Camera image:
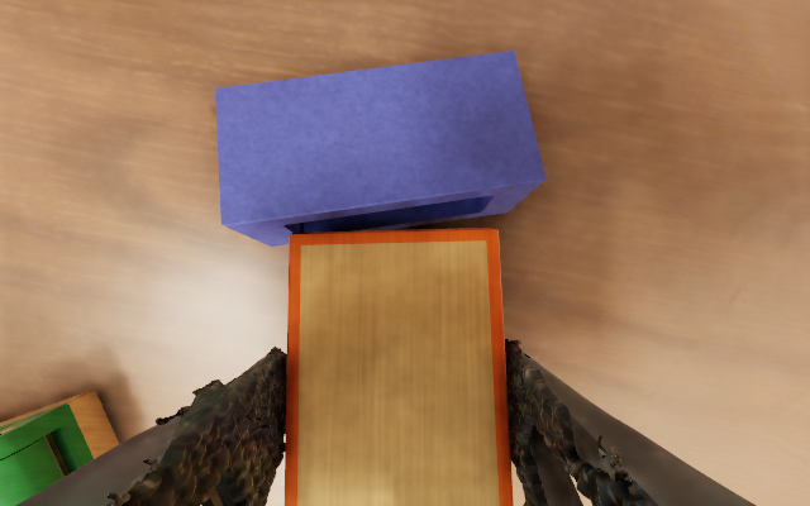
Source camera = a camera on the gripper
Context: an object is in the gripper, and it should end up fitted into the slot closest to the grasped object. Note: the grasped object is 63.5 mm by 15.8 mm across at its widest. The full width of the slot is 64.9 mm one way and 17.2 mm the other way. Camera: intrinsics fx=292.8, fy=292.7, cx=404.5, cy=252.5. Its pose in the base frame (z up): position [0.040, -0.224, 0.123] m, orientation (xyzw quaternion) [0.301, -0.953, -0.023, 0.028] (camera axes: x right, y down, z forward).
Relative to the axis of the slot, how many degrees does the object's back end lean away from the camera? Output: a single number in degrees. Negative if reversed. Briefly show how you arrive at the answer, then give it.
If it were straight, the object would be seen about 76° from end-on
It's seen about 80° from end-on
Its back end leans 80 - 76 = 4° further from the camera, so its leading end points nearer to the camera
Final answer: +4
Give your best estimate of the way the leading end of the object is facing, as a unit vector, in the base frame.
[0.58, -0.80, -0.16]
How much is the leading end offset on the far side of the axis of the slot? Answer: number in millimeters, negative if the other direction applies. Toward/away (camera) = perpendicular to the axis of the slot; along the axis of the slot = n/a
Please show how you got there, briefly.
Leading end at (394, 233), slot at (391, 218)
Gap along the axis ≈ 5.4 mm
Pushed straight in, it lands at (391, 218)
Its miss has a component of 0.0 px nearer to the camera
Scale that way ≈ 0.89 px/mm
Offset = 0.0 / 0.89 = 0.0 mm
Final answer: 0.0
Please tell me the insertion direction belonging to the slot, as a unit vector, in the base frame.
[0.67, -0.71, -0.24]
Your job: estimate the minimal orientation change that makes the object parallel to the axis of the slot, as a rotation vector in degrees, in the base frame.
[4, 2, 7]
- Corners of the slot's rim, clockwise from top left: (282, 225), (495, 194), (481, 212), (301, 238)
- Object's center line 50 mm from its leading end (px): (397, 393)
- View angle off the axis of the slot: 73°
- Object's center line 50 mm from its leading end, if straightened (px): (418, 395)
